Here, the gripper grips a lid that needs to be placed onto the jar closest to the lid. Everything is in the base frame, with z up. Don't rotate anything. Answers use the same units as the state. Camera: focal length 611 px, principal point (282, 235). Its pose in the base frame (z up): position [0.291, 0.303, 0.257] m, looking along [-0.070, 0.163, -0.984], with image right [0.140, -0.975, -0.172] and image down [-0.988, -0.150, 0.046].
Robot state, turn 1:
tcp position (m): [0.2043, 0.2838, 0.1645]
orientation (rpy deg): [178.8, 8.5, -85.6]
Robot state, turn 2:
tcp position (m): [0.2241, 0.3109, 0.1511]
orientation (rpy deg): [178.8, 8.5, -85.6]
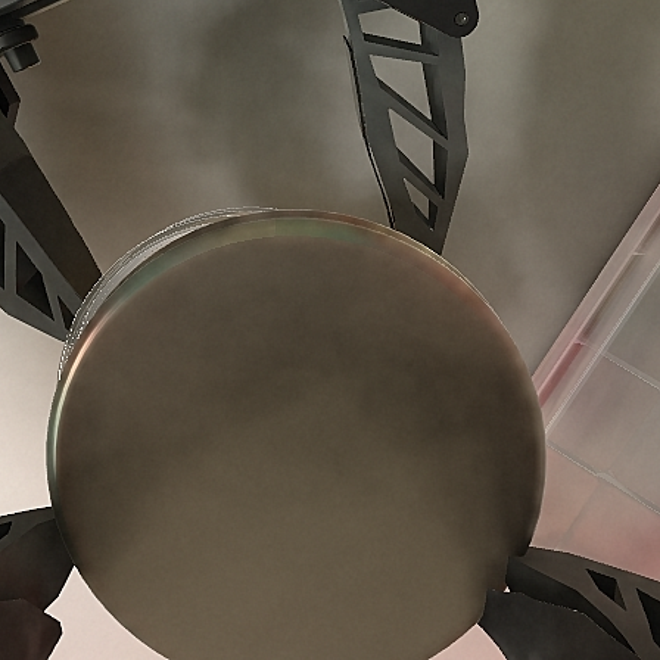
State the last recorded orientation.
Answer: [178.8, 8.5, -85.6]

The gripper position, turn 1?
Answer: [0.2043, 0.2838, 0.1645]

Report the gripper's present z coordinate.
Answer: 0.1511

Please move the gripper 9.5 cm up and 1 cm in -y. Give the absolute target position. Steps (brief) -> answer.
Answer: Now at [0.2241, 0.3109, 0.1511]
Move by [0.0000, -0.0100, 0.0950]
x: 0.2241 + 0.0000 = 0.2241
y: 0.3109 - 0.0100 = 0.3009
z: 0.1511 + 0.0950 = 0.2461
So: [0.2241, 0.3009, 0.2461]

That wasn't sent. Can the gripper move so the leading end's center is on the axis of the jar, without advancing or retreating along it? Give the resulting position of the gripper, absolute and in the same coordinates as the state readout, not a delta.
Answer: [0.2220, 0.3238, 0.1511]
